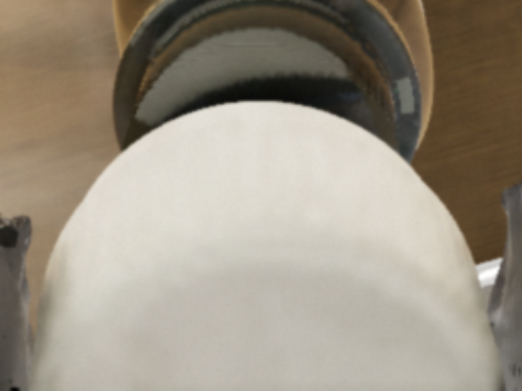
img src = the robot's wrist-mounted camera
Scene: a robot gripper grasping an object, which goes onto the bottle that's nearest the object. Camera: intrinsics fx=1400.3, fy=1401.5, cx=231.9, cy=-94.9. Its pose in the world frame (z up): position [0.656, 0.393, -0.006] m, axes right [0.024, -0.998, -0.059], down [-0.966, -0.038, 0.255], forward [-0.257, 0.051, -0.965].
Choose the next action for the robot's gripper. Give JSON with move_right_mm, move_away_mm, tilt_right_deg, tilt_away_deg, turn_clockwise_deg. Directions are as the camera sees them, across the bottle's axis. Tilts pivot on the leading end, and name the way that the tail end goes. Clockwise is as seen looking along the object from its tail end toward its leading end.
{"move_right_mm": -0.6, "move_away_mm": -0.5, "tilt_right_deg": -4, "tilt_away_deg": 3, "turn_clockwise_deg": 0}
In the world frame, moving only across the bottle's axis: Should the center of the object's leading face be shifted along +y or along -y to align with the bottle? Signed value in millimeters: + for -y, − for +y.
-0.5
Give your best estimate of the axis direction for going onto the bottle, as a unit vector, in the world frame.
[0.00, 0.00, -1.00]
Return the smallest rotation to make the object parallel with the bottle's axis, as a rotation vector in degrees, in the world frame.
[-4, -3, 0]
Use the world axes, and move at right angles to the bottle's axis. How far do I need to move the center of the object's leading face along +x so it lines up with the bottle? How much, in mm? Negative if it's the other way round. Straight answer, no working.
0.5
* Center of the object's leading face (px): (258, 284)
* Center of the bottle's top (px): (259, 183)
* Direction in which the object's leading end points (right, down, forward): [-0.01, -0.21, 0.98]
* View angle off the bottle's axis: 26.1 degrees
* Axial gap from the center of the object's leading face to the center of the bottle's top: 15.6 mm
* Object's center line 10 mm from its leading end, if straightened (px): (252, 361)
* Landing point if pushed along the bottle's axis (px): (265, 189)
